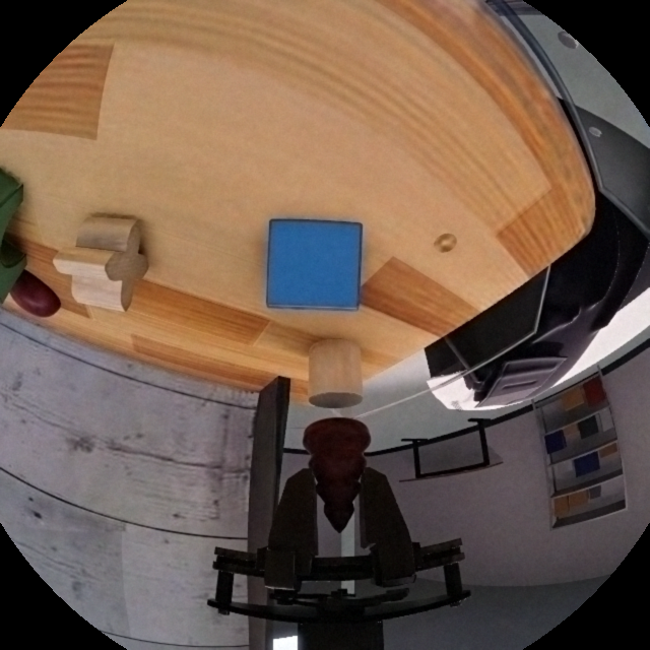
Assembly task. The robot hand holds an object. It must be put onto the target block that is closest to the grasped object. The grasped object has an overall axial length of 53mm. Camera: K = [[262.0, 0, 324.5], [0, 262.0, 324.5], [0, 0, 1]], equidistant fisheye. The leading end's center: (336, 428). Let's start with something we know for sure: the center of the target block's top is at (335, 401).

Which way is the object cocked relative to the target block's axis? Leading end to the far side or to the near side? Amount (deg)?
far side, 13 degrees
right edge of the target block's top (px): (363, 400)
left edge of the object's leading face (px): (306, 428)
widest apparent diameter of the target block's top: 56 px
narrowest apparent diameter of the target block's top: 16 px
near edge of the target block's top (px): (335, 392)
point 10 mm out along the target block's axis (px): (336, 420)
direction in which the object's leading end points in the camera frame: [-0.01, -0.69, 0.73]
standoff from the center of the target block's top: 13.5 mm
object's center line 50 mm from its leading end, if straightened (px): (337, 525)
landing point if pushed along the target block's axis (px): (335, 402)
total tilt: 13 degrees
